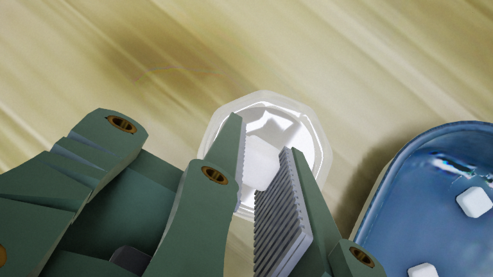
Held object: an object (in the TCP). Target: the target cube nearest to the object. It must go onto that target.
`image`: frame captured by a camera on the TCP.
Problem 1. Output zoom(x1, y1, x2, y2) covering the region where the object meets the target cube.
zoom(200, 100, 310, 210)
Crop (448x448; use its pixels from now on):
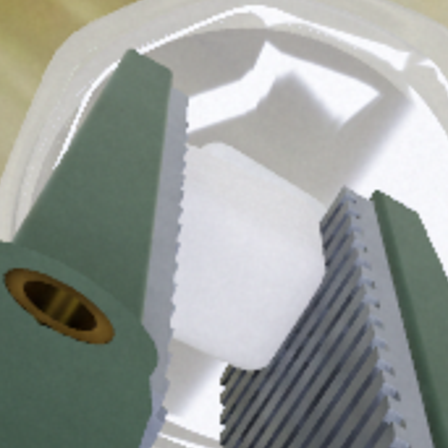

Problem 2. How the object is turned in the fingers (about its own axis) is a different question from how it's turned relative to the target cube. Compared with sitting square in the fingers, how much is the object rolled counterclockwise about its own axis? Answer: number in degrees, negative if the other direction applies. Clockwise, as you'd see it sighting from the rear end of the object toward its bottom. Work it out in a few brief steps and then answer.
Across its bottom, its midline runs from [141, 186] to [293, 261]
Square in the fingers, that would run from [143, 182] to [290, 265]
So it's rolled about 3° counterclockwise
Answer: +3

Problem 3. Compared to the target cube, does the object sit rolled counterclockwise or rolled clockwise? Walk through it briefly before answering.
Across its bottom, its midline runs from [141, 186] to [293, 261]
Matched to the target cube, that would run from [145, 180] to [289, 267]
So it's rolled about 5° counterclockwise
Answer: Counterclockwise

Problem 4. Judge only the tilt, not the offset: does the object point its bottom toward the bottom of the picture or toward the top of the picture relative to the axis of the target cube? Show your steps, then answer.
Bottom at [217, 224]
10 mm back along its center line: [216, 262]
If it were straight, that would be at [218, 220]
The difference has a component of 41.2 px toward the bottom of the picture
At about 11.59 px/mm, that's 41.2 / 11.59 = 3.6 mm
Its rear end leans asin(3.6 / 10) = 21° that way, so its bottom points toward the top of the picture
Answer: Up

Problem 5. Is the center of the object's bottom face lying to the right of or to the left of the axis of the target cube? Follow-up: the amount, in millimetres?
1.9 mm left
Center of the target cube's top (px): [233, 234]
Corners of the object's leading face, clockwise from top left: [172, 129], [325, 206], [261, 316], [111, 242]
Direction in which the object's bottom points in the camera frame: [0.03, -0.29, 0.96]
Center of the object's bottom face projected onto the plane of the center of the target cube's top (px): [215, 232]
